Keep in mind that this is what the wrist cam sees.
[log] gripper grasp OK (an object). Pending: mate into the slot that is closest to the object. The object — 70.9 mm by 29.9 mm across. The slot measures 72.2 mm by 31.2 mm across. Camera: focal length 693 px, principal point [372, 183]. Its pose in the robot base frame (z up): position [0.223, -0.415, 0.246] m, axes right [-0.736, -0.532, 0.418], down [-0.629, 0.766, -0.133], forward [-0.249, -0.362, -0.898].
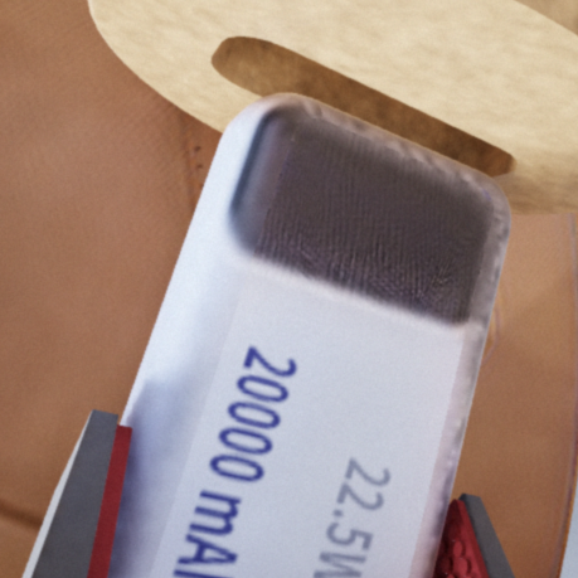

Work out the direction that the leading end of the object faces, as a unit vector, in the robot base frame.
[0.32, -0.95, 0.00]
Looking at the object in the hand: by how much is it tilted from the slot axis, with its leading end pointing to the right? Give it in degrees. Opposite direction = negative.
-0.6
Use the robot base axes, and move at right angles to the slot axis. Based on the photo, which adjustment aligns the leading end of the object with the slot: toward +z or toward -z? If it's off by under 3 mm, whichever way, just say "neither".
+z
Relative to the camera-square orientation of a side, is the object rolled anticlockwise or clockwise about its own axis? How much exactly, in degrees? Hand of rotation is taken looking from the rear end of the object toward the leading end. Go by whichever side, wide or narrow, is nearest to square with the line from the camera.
21.5° clockwise
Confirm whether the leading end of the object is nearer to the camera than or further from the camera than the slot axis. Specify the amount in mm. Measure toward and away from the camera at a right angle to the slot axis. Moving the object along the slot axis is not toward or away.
10.2 mm further
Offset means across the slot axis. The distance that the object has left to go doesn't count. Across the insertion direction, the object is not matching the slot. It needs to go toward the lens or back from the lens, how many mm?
Toward the lens, 10.2 mm.
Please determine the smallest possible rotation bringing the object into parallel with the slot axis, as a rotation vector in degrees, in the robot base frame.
[0, 0, -1]
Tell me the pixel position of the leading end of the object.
[382, 141]
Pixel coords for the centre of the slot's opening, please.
[368, 117]
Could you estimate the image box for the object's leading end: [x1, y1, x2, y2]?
[267, 87, 494, 185]
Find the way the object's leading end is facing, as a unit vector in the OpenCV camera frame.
[0.27, -0.93, 0.26]
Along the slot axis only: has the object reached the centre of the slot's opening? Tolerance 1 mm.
Yes
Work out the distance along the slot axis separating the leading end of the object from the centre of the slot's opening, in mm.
0.8
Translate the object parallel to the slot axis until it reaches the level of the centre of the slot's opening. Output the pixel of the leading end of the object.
[383, 138]
